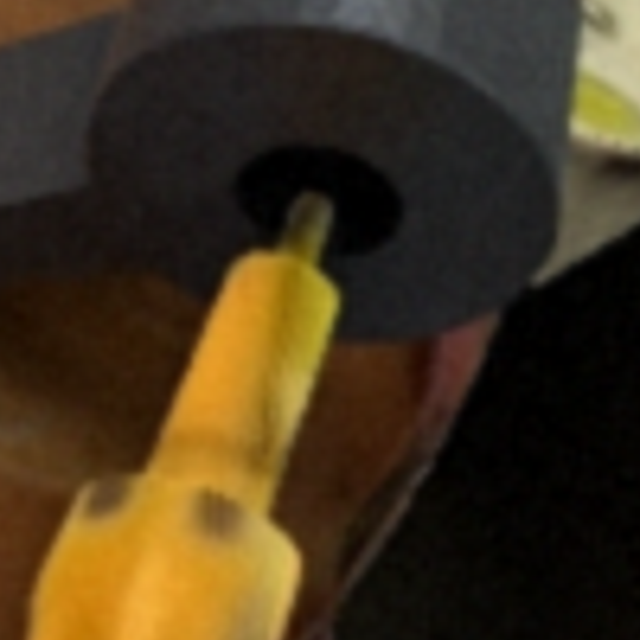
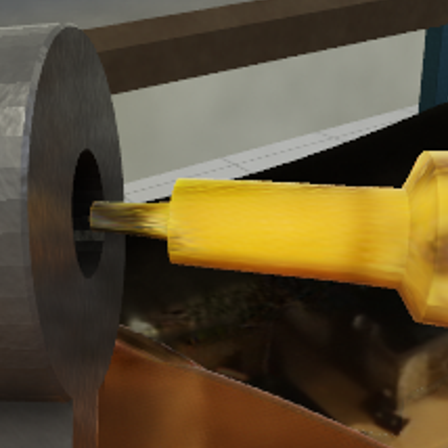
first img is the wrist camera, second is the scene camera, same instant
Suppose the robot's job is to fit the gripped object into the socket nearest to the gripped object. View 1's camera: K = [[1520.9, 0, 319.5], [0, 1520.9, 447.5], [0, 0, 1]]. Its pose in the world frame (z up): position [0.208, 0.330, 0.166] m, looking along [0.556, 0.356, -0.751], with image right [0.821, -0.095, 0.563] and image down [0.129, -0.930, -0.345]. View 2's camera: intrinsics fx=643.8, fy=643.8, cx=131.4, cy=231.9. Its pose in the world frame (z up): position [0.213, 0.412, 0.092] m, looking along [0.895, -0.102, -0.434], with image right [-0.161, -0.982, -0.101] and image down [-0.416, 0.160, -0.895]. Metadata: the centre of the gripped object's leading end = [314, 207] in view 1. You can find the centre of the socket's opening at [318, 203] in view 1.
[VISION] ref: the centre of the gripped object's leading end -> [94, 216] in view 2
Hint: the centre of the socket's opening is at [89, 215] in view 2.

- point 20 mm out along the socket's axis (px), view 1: [282, 362]
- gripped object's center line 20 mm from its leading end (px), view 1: [258, 361]
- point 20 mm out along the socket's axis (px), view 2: [241, 211]
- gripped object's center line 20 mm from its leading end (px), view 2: [246, 225]
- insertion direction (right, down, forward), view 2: [-0.98, 0.02, 0.19]
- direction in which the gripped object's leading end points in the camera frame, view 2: [-0.97, -0.06, 0.24]
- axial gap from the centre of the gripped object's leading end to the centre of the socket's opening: 1 mm
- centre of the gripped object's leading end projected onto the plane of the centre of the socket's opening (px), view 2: [89, 216]
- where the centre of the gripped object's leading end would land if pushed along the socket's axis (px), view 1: [315, 202]

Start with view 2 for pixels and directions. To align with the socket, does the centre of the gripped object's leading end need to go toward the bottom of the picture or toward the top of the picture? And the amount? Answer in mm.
0 mm

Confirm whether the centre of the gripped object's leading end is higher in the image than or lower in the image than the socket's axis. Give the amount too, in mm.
0 mm

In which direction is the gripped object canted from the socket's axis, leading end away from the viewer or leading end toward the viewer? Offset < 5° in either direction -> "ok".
ok

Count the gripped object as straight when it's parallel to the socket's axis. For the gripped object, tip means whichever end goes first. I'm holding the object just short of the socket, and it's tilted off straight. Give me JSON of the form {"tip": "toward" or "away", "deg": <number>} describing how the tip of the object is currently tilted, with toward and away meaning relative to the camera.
{"tip": "away", "deg": 3}

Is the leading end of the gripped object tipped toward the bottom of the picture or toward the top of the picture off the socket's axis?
up

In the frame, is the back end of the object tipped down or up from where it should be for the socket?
down
